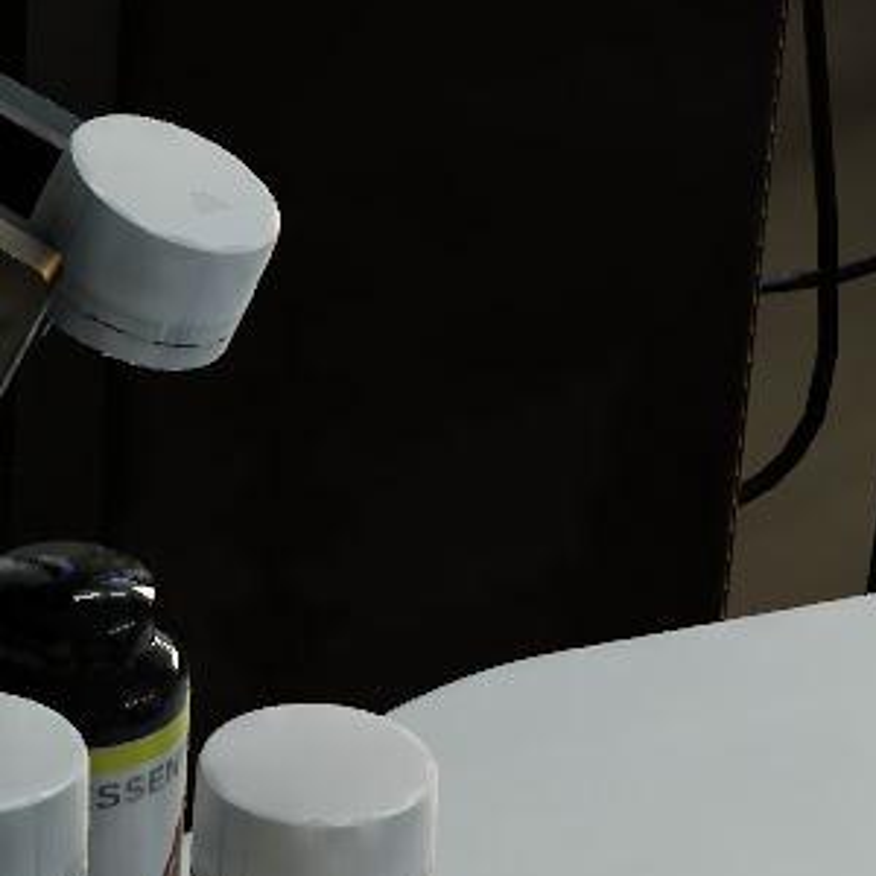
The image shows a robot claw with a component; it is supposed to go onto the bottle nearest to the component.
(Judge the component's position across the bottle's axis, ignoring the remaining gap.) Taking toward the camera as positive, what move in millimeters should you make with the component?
8.4 mm
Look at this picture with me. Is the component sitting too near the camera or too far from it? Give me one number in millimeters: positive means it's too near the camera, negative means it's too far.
-8.4 mm
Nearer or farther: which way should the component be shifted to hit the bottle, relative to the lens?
Nearer
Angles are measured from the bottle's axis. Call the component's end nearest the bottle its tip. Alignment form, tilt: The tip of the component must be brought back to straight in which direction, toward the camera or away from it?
The tip must be brought back 5° toward the camera.
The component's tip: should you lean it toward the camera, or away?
toward
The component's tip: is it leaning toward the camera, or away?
away
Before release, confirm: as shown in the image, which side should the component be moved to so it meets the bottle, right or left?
Left
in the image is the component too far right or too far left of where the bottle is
too far right
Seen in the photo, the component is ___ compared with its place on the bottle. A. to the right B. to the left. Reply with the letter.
A
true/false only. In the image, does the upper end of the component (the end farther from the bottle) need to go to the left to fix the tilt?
true
